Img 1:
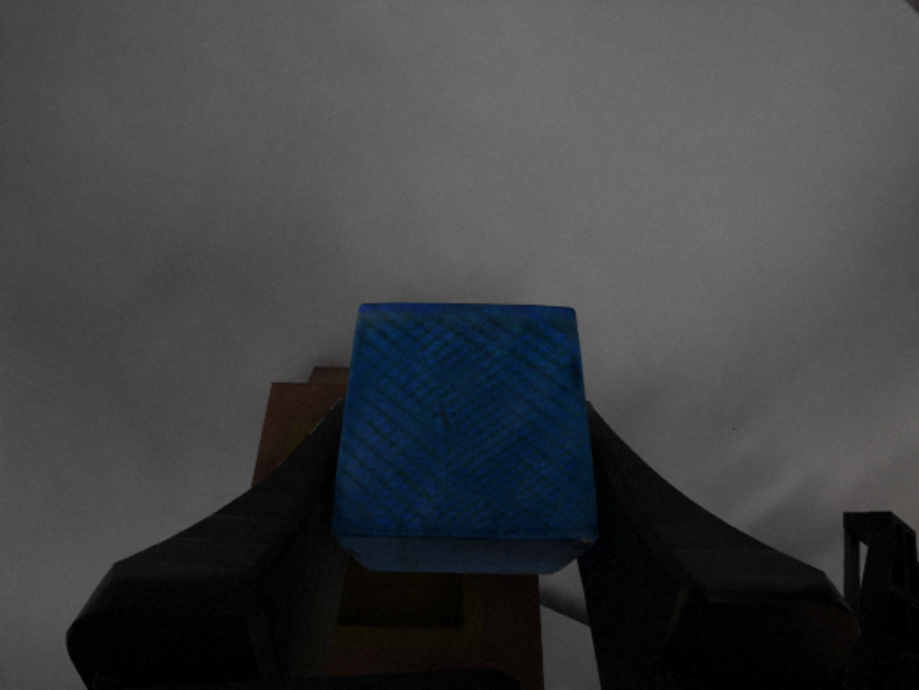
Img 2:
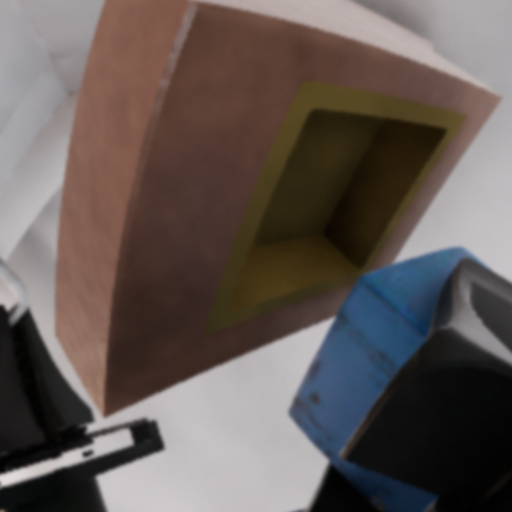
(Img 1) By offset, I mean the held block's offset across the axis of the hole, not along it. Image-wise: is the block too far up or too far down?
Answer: Too far up

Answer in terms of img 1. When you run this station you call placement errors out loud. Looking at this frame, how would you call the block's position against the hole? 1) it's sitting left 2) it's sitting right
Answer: 2

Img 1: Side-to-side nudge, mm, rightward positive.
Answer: -25 mm

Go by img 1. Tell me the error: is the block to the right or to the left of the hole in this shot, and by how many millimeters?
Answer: To the right, 25 millimeters
